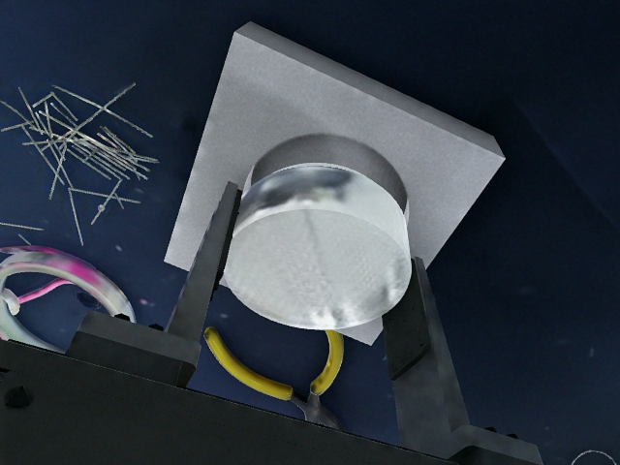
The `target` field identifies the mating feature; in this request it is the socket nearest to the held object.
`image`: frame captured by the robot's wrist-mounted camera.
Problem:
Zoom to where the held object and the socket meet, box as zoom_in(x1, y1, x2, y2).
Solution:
zoom_in(130, 110, 430, 410)
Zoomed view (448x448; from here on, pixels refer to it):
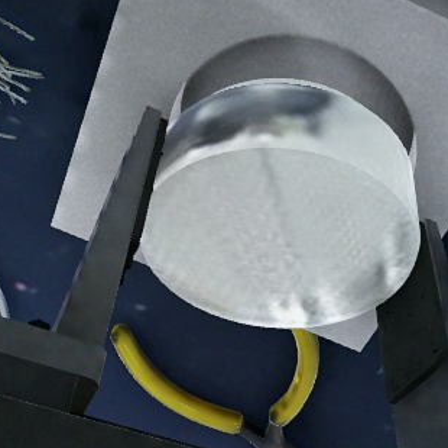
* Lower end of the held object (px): (282, 167)
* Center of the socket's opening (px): (289, 153)
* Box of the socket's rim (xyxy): [167, 34, 416, 253]
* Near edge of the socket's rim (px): (315, 37)
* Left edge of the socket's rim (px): (167, 127)
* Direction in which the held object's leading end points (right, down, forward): [0.07, -0.71, 0.70]
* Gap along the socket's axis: 8.1 mm
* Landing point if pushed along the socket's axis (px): (285, 153)
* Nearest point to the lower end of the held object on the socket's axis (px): (286, 168)

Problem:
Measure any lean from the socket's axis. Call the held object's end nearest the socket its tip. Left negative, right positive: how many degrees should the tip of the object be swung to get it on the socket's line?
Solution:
5.5°

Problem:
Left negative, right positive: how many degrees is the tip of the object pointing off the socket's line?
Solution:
-5.5°

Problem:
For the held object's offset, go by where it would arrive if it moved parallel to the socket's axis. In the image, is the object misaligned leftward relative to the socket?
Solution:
Yes

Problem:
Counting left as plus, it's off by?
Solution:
1.2 mm

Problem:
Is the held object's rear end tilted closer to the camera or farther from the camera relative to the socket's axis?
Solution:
Farther

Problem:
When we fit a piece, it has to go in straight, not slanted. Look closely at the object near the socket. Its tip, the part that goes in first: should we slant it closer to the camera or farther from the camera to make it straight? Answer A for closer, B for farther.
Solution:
B
